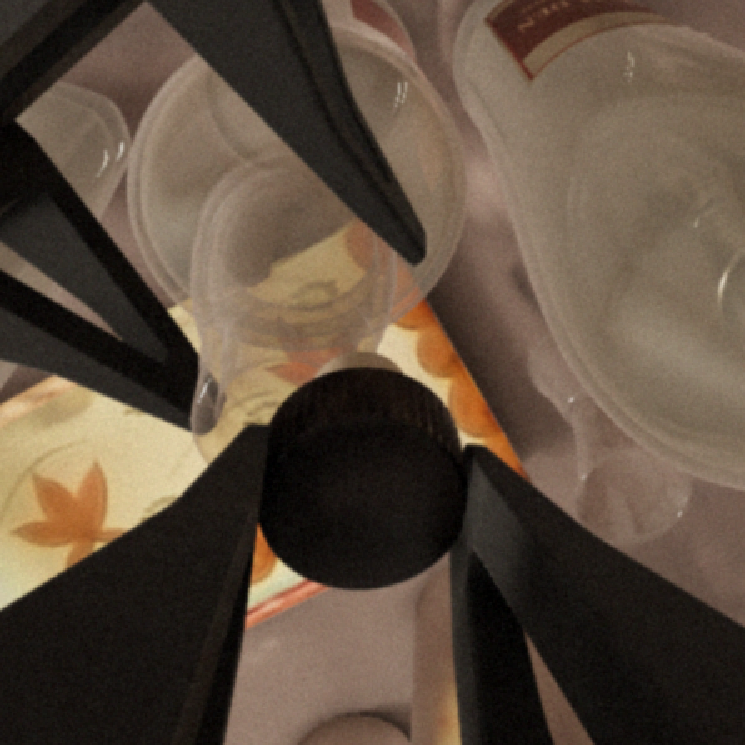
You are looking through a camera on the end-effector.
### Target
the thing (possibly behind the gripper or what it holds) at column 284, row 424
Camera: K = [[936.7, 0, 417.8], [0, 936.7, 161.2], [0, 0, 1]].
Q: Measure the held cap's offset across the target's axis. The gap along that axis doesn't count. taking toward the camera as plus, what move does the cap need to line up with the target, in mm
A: -8.4 mm
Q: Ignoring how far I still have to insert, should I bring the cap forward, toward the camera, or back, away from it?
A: I should bring it back.
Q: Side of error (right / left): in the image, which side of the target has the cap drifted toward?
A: Right
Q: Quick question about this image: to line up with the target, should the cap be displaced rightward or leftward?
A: It should be displaced leftward.
